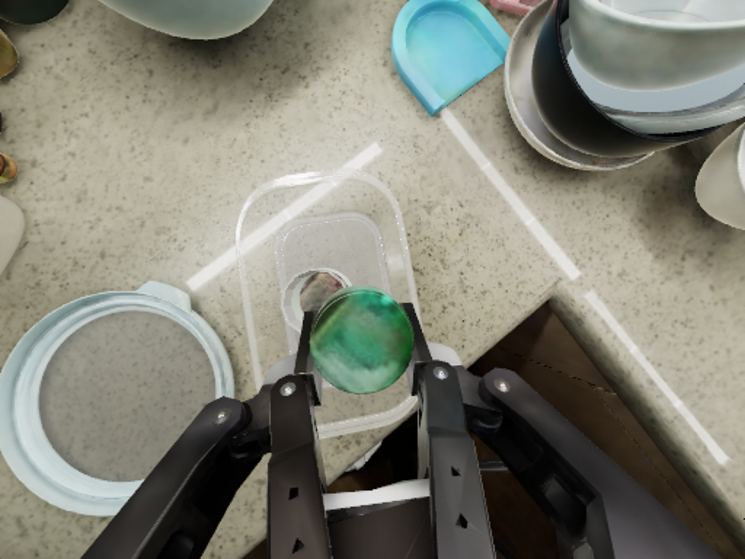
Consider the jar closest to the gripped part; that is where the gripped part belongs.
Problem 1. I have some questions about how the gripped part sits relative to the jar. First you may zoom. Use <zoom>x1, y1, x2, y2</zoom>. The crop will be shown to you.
<zoom>230, 180, 480, 430</zoom>
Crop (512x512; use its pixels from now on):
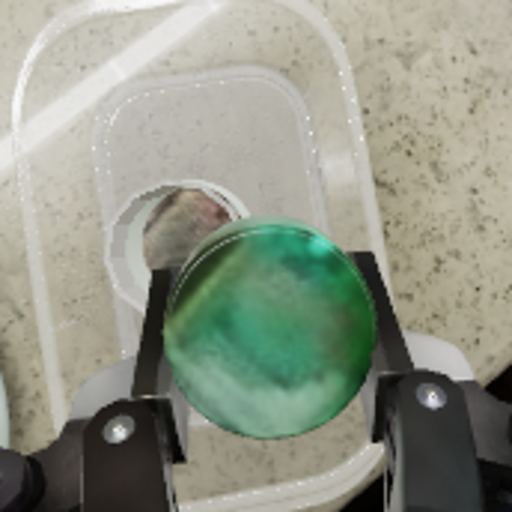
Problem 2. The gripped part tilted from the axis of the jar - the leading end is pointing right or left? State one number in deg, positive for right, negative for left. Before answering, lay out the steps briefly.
Leading end at (268, 308)
10 mm back along its center line: (270, 322)
If it were straight, that would be at (269, 316)
The difference has a component of 1.3 px right
At about 4.96 px/mm, that's 1.3 / 4.96 = 0.3 mm
Its tail end leans asin(0.3 / 10) = 2° that way, so its leading end points left
Answer: -2
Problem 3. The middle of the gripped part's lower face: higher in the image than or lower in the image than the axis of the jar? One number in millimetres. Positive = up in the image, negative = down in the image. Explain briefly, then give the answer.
Leading end at (268, 308), jar at (175, 249)
Gap along the axis ≈ 19.0 mm
Pushed straight on, it lands at (267, 297)
Its miss has a component of 47.9 px down in the image
Scale that way ≈ 3.93 px/mm
Offset = 47.9 / 3.93 = 12.2 mm
Answer: -12.2
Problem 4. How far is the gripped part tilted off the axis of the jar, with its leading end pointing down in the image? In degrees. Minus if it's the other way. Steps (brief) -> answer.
Leading end at (268, 308)
10 mm back along its center line: (270, 322)
If it were straight, that would be at (269, 316)
The difference has a component of 6.5 px down in the image
At about 5.03 px/mm, that's 6.5 / 5.03 = 1.3 mm
Its tail end leans asin(1.3 / 10) = 7° that way, so its leading end points up in the image
Answer: -7
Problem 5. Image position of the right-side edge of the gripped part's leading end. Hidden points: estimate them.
(362, 307)
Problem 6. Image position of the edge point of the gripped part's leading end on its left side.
(172, 310)
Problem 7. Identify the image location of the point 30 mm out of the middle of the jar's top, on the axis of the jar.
(149, 256)
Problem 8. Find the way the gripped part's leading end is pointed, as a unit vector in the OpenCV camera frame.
[-0.08, -0.08, 0.99]
